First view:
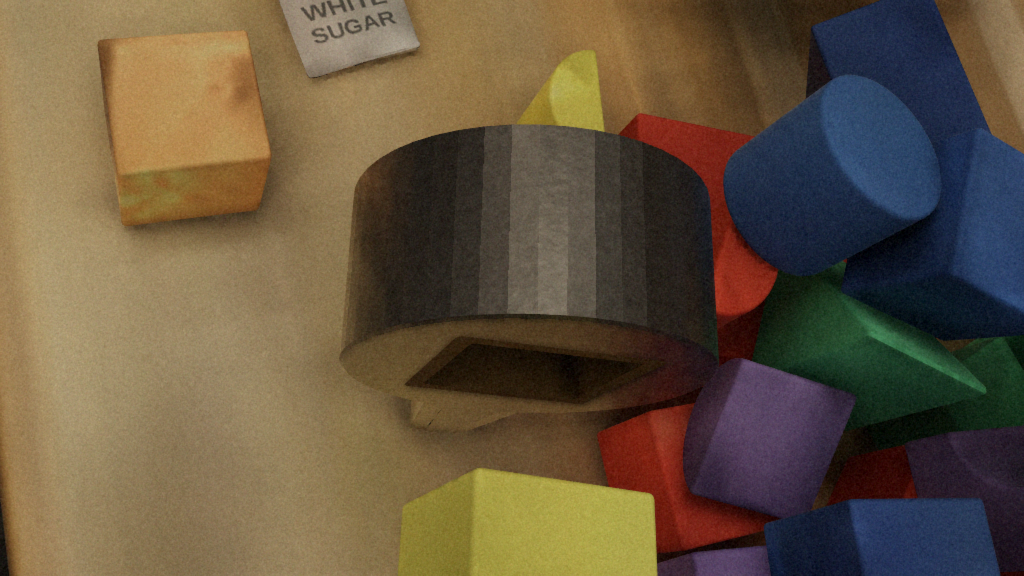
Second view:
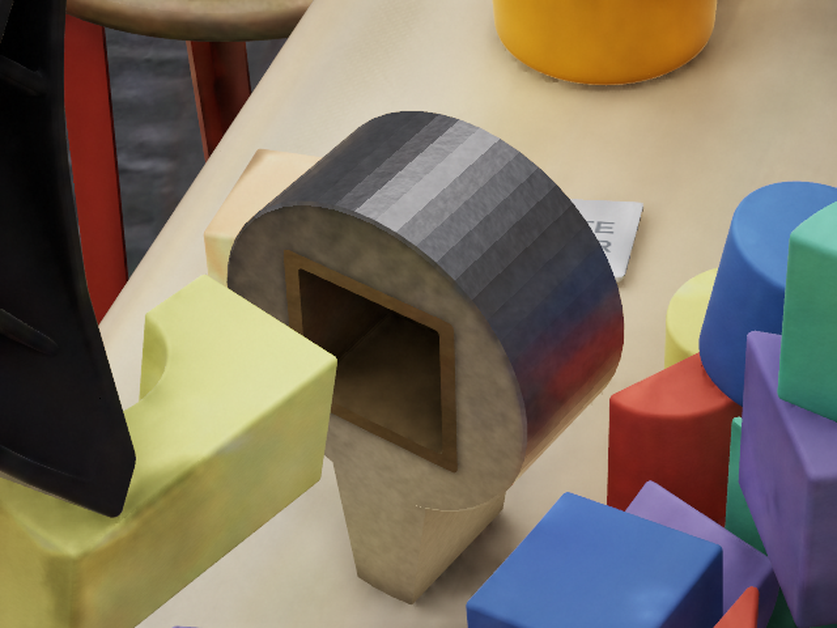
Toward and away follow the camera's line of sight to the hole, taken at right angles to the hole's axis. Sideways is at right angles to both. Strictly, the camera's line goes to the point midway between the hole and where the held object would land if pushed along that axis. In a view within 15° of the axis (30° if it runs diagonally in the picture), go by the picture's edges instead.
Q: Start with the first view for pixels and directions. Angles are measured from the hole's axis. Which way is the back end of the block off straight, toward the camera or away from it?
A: Toward the camera, by 6°.
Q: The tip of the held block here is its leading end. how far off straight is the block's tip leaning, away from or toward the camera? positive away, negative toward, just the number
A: +6°
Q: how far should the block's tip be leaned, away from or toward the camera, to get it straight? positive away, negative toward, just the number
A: -6°
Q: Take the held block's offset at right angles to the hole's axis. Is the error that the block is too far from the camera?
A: No
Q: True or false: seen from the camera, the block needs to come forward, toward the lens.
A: False
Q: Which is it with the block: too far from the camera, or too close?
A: Too close to the camera, 15.5 mm.
